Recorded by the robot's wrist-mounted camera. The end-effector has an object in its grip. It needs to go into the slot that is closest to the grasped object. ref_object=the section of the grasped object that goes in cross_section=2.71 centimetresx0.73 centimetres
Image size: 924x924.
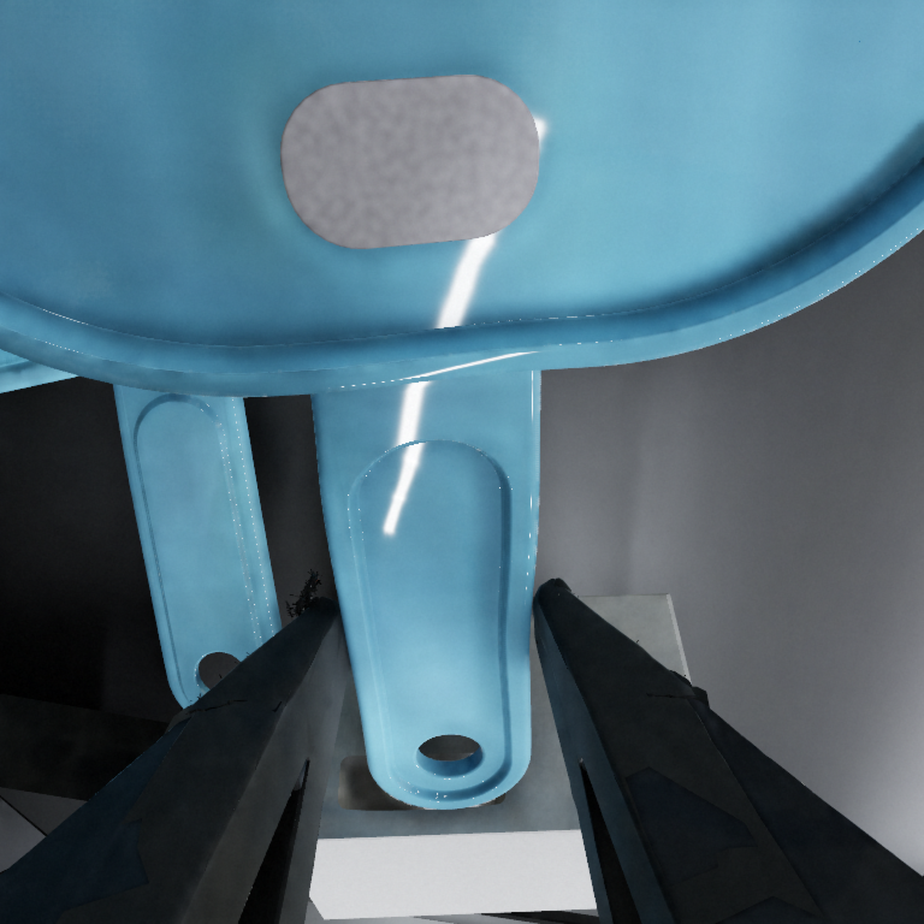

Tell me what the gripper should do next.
Swing the object's back end 14° toward the camera, pivoting on its leading end. Move the object 4.8 mm left and 2.9 mm away from the camera. Then slide it straight in.
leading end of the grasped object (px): [450, 794]
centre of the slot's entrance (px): [422, 781]
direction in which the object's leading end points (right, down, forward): [0.01, 0.81, 0.59]
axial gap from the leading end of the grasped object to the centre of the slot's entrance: 1.1 mm
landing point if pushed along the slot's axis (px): [450, 796]
